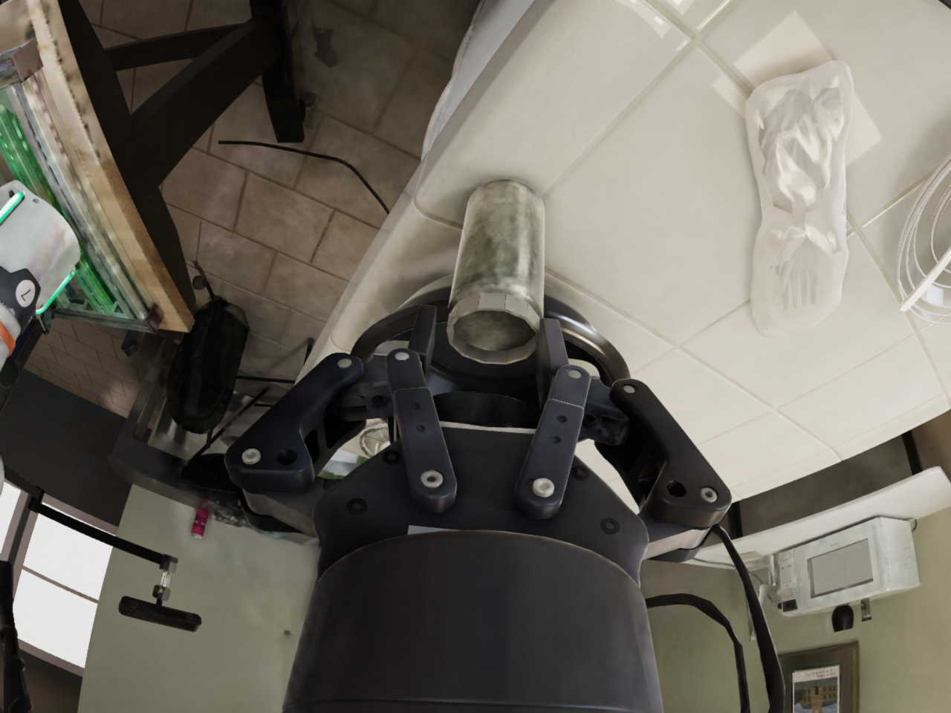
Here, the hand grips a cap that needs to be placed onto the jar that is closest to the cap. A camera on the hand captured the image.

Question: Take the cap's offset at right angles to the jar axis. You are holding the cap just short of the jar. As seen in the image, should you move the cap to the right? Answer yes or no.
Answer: Yes
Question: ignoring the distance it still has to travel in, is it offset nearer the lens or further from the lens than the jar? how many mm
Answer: nearer the lens, 3 mm
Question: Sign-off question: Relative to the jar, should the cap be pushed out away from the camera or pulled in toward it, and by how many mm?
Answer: Out away from the camera, 3 mm
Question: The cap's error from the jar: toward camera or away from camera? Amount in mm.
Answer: Toward camera, 3 mm.
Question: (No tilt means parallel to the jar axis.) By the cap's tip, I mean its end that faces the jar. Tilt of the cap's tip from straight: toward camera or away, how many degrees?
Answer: Toward, 9°
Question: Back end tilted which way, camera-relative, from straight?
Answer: Away from the camera.
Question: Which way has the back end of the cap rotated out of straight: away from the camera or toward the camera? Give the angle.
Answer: Away from the camera, 9°
